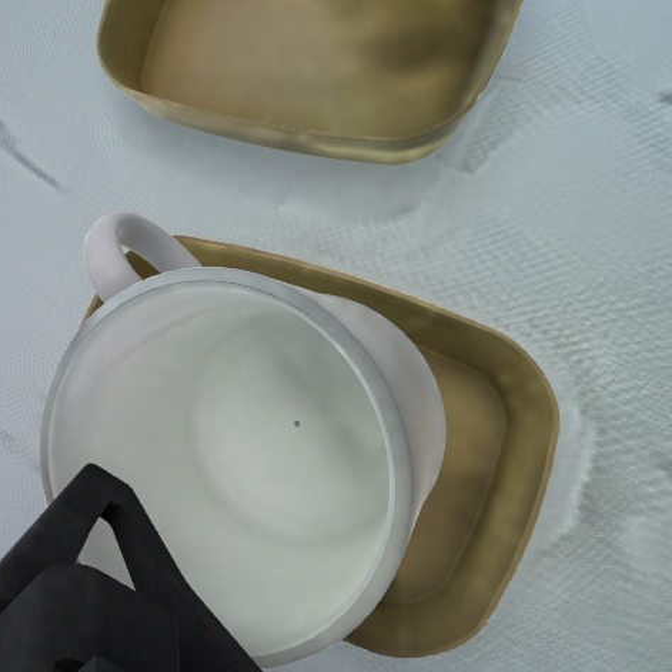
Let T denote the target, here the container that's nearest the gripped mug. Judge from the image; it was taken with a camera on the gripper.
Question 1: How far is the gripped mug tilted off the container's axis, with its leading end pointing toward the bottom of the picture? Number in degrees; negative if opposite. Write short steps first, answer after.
Leading end at (303, 421)
50 mm back along its center line: (255, 441)
If it were straight, that would be at (282, 415)
The difference has a component of 25.1 px toward the bottom of the picture
At about 3.8 px/mm, that's 25.1 / 3.8 = 6.6 mm
Its tail end leans asin(6.6 / 50) = 8° that way, so its leading end points toward the top of the picture
Answer: -8

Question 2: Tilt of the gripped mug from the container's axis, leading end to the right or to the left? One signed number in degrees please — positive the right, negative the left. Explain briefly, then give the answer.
Leading end at (303, 421)
50 mm back along its center line: (255, 441)
If it were straight, that would be at (282, 415)
The difference has a component of 28.4 px to the left
At about 3.8 px/mm, that's 28.4 / 3.8 = 7.5 mm
Its tail end leans asin(7.5 / 50) = 9° that way, so its leading end points to the right
Answer: +9

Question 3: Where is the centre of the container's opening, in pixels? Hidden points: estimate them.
(269, 422)

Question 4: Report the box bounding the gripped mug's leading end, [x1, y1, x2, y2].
[186, 293, 445, 551]

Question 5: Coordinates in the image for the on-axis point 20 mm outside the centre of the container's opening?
(260, 421)

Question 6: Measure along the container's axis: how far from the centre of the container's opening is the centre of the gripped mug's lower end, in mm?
Can't tell exactly when looking along the axis: roughly 1 to 27 mm. A look from the side would settle it.

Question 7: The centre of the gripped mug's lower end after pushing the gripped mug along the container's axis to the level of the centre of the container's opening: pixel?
(308, 422)
